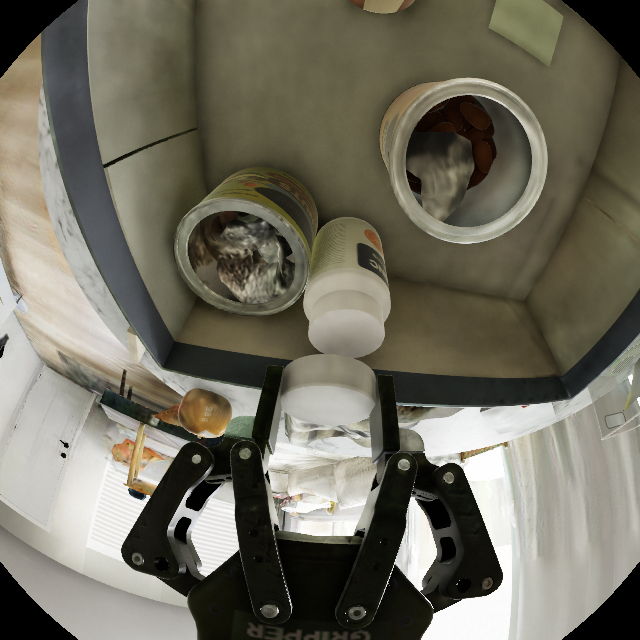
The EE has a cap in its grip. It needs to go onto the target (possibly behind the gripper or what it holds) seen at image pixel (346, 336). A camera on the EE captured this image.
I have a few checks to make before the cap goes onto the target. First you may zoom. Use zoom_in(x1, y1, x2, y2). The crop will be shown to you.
zoom_in(230, 250, 420, 440)
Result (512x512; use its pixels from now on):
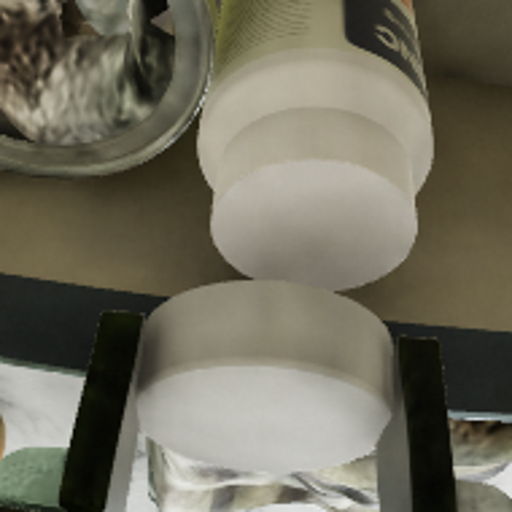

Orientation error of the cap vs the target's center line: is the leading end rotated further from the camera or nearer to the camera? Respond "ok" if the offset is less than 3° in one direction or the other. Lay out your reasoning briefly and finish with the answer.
Leading end at (266, 351)
10 mm back along its center line: (262, 399)
If it were straight, that would be at (262, 399)
The difference has a component of 0.3 px further from the camera
At about 2.51 px/mm, that's 0.3 / 2.51 = 0.1 mm
Its rear end leans asin(0.1 / 10) = 1° that way, so its leading end points nearer to the camera
Final answer: ok

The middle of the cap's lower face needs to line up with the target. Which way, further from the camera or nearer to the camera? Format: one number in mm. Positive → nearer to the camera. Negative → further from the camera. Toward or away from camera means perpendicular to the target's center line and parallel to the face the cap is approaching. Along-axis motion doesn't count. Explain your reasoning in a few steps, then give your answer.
Leading end at (266, 351), target at (313, 233)
Gap along the axis ≈ 23.1 mm
Pushed straight on, it lands at (273, 255)
Its miss has a component of 23.5 px further from the camera
Scale that way ≈ 3.13 px/mm
Offset = 23.5 / 3.13 = 7.5 mm
Final answer: 7.5

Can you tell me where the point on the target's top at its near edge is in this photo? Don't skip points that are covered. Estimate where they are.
(319, 158)

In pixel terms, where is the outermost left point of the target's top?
(209, 228)

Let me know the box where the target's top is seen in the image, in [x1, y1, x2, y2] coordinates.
[211, 159, 418, 293]

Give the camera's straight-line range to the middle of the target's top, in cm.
14.7 cm

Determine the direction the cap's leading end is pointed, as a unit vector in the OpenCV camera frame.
[0.08, -0.73, 0.67]
